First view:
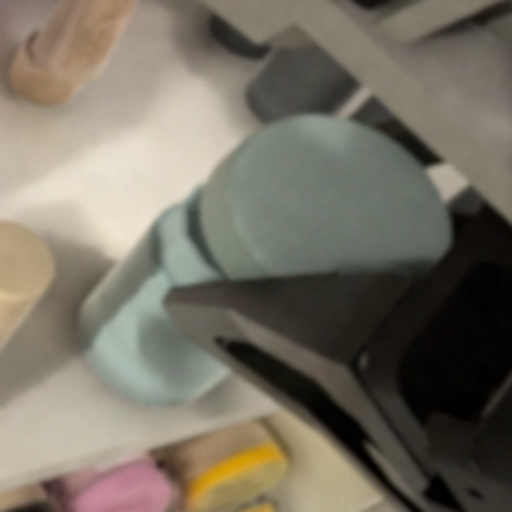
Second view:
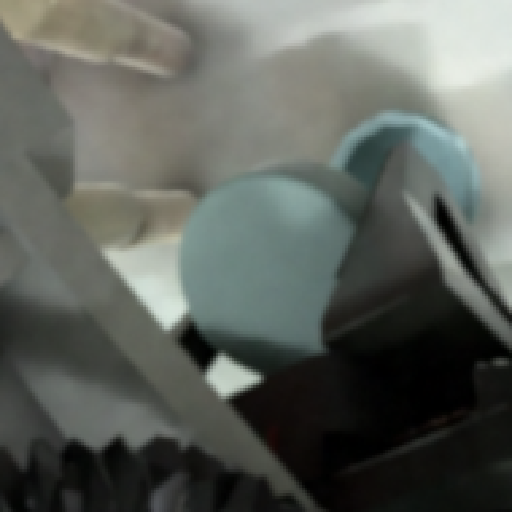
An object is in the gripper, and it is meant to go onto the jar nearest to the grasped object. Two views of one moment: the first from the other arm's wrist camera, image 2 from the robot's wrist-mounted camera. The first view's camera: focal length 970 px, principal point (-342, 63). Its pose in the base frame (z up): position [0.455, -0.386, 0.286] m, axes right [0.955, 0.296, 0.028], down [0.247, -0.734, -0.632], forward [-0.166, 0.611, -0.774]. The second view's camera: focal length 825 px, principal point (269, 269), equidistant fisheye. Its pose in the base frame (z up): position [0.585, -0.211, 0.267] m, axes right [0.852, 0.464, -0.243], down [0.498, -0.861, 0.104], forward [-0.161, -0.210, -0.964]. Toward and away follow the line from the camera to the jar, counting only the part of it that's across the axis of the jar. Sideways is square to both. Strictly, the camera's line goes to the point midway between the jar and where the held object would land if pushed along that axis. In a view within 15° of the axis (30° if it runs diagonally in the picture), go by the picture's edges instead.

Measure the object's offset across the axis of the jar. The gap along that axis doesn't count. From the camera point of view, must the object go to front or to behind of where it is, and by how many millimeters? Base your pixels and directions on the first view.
To behind, 20.8 mm
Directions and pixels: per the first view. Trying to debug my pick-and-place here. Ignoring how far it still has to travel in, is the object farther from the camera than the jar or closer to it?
Closer
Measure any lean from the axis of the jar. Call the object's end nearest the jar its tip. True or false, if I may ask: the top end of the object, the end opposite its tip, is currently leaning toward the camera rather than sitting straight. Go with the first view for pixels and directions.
True
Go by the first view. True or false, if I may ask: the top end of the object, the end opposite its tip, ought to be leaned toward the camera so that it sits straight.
False
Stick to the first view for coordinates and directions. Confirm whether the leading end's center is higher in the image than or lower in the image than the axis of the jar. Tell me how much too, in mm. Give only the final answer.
lower, 5.6 mm
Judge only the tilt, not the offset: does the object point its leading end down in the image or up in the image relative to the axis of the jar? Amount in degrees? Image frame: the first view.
up, 6°
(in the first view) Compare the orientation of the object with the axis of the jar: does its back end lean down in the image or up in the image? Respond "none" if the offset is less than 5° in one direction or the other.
down
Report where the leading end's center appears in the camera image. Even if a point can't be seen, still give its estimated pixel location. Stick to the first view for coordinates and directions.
(301, 228)
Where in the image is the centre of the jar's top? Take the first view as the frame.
(251, 237)
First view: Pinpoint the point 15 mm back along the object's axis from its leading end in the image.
(336, 208)
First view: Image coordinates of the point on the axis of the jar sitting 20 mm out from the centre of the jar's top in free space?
(293, 197)
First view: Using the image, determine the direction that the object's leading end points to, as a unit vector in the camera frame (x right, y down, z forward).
[0.11, 0.43, 0.90]
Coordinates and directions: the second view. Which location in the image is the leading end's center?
(303, 258)
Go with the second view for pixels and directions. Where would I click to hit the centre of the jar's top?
(398, 188)
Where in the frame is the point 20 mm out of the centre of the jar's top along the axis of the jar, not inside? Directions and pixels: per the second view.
(390, 189)
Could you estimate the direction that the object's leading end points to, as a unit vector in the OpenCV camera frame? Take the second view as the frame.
[0.41, -0.30, 0.86]
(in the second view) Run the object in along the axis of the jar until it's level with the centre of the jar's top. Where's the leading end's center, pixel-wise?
(331, 245)
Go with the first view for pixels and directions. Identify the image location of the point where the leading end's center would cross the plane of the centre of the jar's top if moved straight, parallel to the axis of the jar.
(225, 298)
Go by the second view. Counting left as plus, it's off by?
16.3 mm
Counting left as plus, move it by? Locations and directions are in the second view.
-16.3 mm
